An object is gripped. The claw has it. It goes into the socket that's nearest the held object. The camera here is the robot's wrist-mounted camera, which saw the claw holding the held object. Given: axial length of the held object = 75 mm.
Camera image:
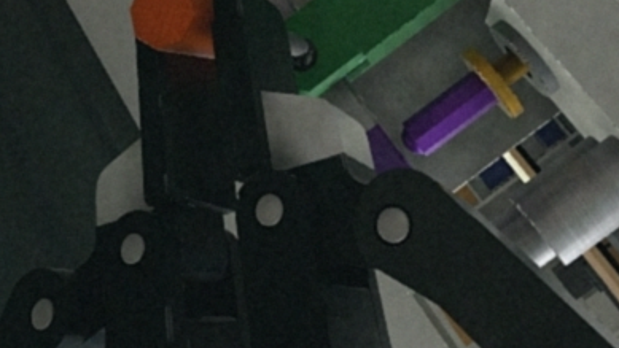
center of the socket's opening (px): [300, 54]
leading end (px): [303, 46]
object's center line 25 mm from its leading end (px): [268, 38]
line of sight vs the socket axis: 13 degrees
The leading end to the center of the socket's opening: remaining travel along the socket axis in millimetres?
Unclear when looking along the axis: roughly 2 to 24 mm. A look from the side would help.
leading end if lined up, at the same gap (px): [288, 47]
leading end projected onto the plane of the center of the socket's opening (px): [314, 53]
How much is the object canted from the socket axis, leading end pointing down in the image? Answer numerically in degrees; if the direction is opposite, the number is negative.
-2
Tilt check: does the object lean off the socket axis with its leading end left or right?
right
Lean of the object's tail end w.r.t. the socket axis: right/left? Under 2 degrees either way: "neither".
left
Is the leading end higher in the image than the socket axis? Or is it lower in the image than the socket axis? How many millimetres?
0.1 mm higher
